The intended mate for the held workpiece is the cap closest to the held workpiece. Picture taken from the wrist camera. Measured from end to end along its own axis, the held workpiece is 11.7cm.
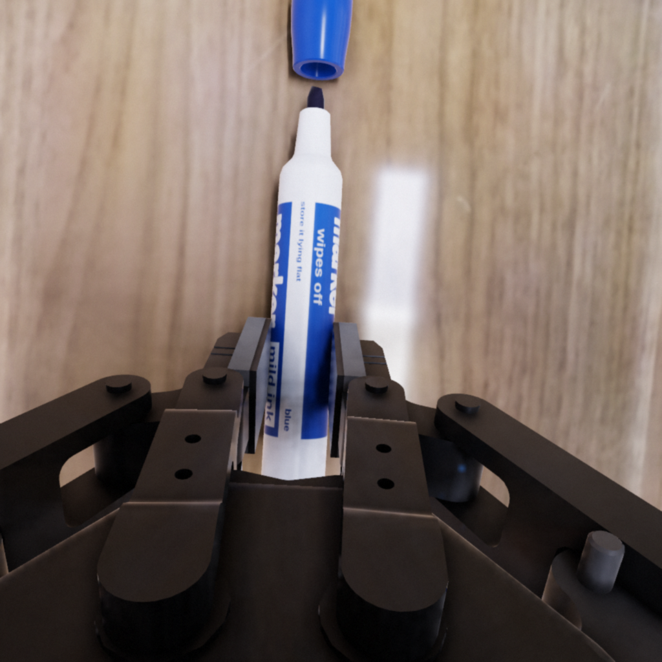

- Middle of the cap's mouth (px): x=318, y=70
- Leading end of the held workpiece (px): x=314, y=84
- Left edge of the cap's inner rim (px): x=300, y=69
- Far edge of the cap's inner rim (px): x=317, y=77
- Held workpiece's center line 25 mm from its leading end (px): x=309, y=170
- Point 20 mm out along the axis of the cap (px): x=314, y=138
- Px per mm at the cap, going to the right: 3.4
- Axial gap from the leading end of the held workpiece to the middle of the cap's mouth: 6.2 mm
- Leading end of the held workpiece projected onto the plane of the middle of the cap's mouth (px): x=316, y=62
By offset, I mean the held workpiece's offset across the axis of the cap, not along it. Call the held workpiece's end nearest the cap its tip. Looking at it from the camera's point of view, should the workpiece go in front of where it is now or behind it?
behind
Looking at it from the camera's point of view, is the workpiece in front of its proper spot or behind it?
front
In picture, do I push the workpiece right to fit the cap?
Yes
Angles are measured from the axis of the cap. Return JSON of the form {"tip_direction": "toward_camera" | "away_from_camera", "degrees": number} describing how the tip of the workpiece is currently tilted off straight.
{"tip_direction": "away_from_camera", "degrees": 4}
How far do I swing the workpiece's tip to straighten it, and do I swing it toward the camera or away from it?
4°, toward the camera
